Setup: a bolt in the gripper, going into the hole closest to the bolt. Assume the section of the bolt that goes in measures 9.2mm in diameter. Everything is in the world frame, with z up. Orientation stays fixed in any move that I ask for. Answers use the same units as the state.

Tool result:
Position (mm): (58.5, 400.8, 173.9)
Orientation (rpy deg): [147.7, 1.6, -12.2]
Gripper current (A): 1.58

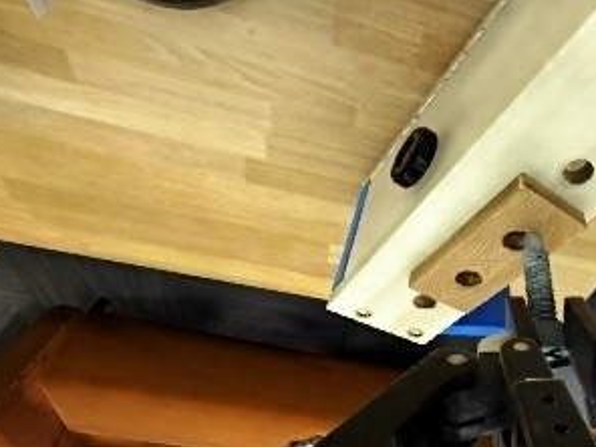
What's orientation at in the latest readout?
[147.7, 1.6, -12.2]
